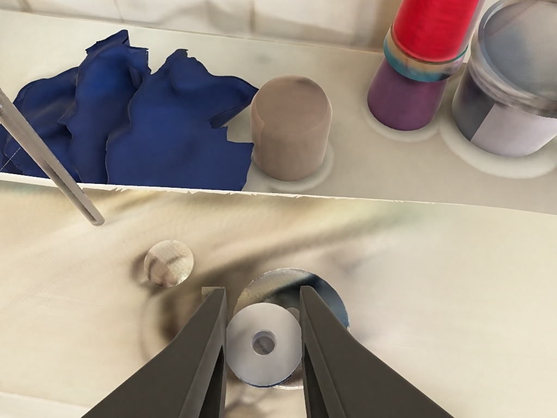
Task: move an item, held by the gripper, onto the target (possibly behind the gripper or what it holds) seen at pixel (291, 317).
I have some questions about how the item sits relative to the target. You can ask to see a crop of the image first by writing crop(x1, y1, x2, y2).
crop(180, 258, 340, 418)
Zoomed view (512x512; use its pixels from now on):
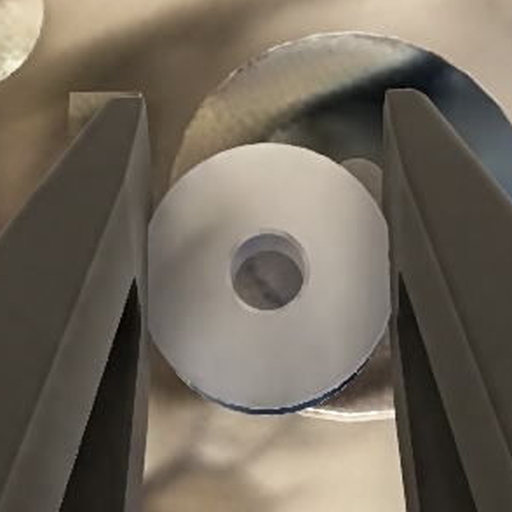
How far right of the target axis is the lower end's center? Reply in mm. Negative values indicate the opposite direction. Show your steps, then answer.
Lower end at (268, 286), target at (357, 189)
Gap along the axis ≈ 3.4 mm
Pushed straight on, it lands at (269, 292)
Its miss has a component of 88.1 px left
Scale that way ≈ 11.14 px/mm
Offset = 88.1 / 11.14 = 7.9 mm
Answer: -7.9
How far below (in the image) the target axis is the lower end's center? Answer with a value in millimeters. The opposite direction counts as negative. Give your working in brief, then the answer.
Lower end at (268, 286), target at (357, 189)
Gap along the axis ≈ 3.4 mm
Pushed straight on, it lands at (269, 292)
Its miss has a component of 103.3 px down in the image
Scale that way ≈ 11.35 px/mm
Offset = 103.3 / 11.35 = 9.1 mm
Answer: 9.1
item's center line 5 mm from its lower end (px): (268, 277)
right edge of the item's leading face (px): (390, 286)
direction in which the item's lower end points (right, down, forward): [-0.02, 0.41, 0.91]
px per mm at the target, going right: 11.0
